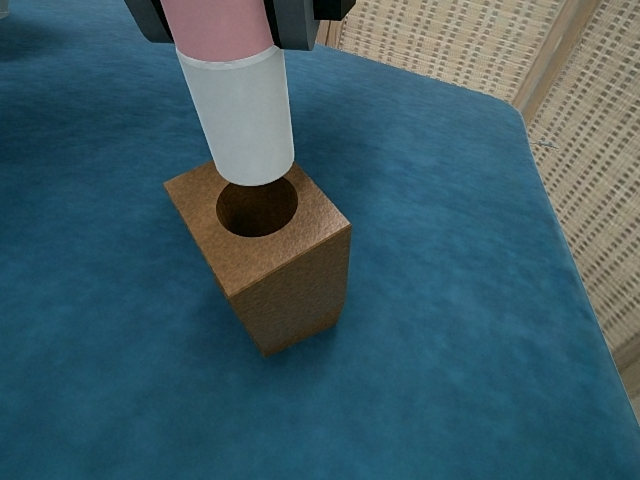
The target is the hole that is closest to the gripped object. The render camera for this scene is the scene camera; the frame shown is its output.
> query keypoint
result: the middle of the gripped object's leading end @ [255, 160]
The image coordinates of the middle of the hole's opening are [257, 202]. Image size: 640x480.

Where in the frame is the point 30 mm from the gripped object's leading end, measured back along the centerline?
[228, 35]

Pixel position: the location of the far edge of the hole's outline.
[249, 173]

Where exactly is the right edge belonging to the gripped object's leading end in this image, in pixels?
[293, 152]

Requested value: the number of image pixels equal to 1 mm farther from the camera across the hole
2.7

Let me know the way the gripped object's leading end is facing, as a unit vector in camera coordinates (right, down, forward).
[0.02, 0.59, 0.81]

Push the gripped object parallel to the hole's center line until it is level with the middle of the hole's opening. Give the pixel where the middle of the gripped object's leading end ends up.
[264, 194]

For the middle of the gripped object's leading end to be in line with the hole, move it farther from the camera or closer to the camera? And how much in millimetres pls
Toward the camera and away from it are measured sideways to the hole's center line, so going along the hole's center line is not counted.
closer, 2.2 mm

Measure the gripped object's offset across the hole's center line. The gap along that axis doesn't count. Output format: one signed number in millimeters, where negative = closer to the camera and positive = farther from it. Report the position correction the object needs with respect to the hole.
-2.2

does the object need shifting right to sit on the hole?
no

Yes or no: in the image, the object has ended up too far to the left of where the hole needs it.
No

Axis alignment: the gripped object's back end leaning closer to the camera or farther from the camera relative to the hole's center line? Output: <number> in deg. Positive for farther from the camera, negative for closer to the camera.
+4

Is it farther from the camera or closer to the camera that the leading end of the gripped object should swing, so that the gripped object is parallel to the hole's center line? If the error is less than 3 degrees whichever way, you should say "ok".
farther

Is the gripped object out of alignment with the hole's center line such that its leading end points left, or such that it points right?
left

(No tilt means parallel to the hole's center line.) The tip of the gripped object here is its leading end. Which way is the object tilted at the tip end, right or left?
Left
